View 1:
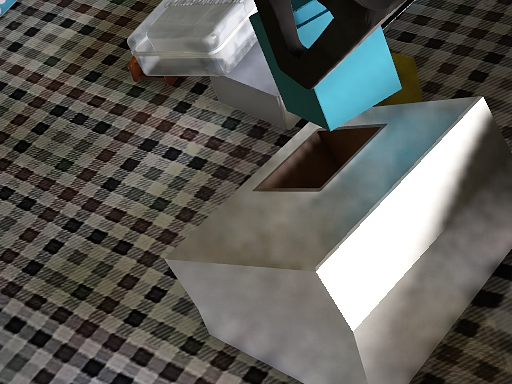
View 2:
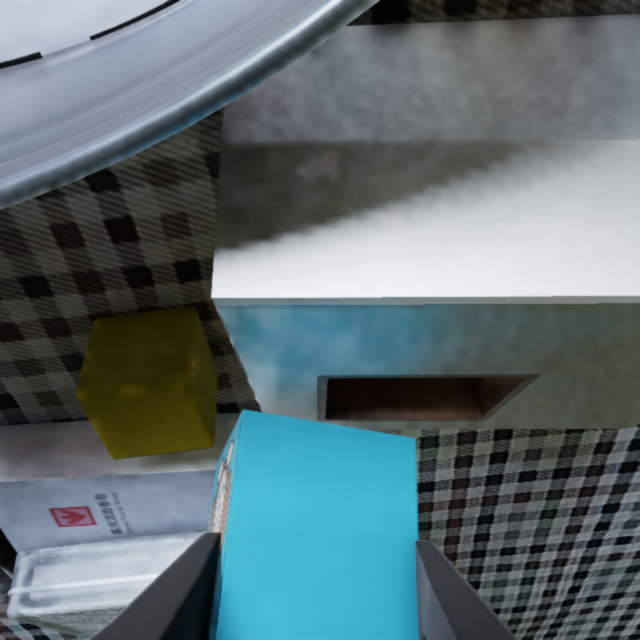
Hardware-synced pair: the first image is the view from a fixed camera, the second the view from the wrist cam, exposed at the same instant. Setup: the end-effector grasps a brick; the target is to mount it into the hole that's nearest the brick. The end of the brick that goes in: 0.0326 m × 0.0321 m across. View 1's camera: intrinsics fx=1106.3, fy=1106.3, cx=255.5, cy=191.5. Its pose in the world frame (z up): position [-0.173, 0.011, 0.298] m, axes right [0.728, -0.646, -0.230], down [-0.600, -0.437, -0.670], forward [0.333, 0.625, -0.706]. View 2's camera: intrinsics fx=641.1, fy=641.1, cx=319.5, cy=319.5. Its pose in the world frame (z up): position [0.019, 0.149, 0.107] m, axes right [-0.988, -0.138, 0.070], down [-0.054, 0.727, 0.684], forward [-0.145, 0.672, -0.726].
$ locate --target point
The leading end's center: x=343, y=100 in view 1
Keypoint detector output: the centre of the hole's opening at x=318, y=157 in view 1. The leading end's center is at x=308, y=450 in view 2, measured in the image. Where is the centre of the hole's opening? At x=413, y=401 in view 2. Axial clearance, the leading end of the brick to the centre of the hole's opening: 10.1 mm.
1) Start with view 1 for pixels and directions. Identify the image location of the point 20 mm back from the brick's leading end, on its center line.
x=326, y=51

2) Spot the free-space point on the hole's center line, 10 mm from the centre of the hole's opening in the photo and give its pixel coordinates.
x=305, y=134

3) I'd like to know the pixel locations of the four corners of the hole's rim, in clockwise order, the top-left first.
x=256, y=189, x=317, y=130, x=382, y=125, x=320, y=188

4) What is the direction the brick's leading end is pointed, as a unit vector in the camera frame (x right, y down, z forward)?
[0.34, 0.82, 0.46]

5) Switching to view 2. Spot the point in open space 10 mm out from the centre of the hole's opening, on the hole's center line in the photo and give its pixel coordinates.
x=416, y=450

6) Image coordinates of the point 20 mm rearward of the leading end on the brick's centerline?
x=300, y=557

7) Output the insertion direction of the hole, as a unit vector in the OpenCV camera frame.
[0.00, -0.94, 0.35]

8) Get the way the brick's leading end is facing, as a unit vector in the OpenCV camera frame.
[0.06, -0.86, 0.51]

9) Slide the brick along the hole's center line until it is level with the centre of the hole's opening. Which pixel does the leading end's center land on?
x=309, y=400

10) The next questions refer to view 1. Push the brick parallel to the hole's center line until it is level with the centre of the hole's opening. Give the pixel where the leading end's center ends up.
x=356, y=123

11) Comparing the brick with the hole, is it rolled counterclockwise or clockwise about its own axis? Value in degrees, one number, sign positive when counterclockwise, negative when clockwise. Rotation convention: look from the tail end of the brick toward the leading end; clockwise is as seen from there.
-15

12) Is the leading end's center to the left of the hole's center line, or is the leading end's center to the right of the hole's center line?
Right

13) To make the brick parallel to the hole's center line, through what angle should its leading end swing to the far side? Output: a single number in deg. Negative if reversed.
-6

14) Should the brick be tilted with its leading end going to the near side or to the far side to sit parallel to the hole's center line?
Near side

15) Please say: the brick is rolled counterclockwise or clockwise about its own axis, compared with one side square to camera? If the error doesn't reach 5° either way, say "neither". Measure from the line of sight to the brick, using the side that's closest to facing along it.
Counterclockwise

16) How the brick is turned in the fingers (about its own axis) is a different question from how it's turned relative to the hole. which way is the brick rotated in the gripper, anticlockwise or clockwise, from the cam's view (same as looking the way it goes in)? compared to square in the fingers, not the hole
clockwise

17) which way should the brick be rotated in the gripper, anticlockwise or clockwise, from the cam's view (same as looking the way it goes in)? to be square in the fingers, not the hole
anticlockwise

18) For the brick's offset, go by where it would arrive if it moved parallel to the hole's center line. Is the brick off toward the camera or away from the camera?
away from the camera

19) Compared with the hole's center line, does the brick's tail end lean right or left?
Right

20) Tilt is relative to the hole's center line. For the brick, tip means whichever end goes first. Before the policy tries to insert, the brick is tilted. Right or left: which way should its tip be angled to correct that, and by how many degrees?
Right, 9 degrees

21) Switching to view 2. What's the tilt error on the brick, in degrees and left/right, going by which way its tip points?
3° right

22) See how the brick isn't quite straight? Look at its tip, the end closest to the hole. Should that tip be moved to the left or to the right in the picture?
Left

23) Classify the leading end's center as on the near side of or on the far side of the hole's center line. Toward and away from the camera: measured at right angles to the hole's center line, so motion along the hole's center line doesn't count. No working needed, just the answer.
Near side

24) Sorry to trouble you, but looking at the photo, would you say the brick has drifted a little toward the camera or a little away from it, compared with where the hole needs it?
toward
